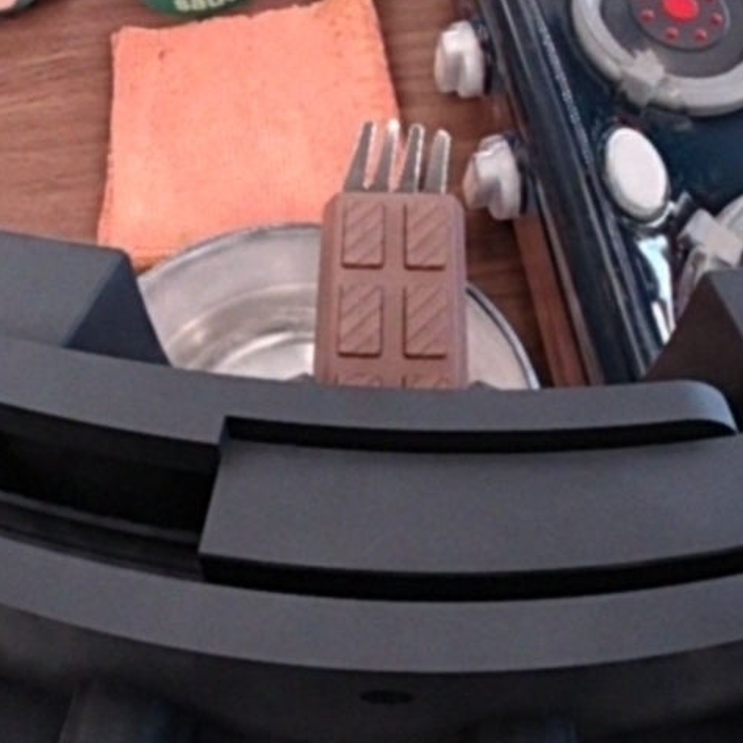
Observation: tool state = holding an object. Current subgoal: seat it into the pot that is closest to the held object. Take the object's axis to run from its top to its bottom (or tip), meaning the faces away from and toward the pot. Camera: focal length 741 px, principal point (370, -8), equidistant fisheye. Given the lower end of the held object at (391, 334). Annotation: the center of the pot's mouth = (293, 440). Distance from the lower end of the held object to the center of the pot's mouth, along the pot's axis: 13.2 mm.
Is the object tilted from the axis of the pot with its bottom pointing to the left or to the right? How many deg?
Left, 1 degree
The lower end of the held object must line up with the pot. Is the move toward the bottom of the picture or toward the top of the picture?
Down
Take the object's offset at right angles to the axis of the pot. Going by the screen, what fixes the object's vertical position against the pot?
Bring it lower
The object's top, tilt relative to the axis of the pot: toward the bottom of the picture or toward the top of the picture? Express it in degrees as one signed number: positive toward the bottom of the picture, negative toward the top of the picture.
0
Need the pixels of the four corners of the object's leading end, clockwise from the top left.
(323, 203), (462, 206), (469, 477), (306, 474)
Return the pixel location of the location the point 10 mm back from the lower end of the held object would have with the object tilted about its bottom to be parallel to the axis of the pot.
(391, 322)
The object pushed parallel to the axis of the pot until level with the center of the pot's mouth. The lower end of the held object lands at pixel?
(390, 349)
